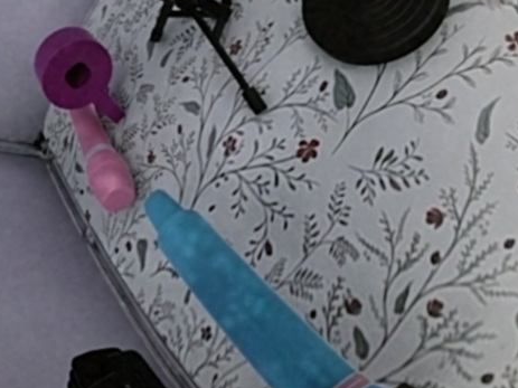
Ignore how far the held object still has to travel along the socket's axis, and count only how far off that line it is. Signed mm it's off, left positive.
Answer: 9.1 mm
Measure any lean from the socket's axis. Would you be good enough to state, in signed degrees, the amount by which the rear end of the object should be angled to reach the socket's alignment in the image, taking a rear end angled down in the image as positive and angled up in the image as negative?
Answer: +7°
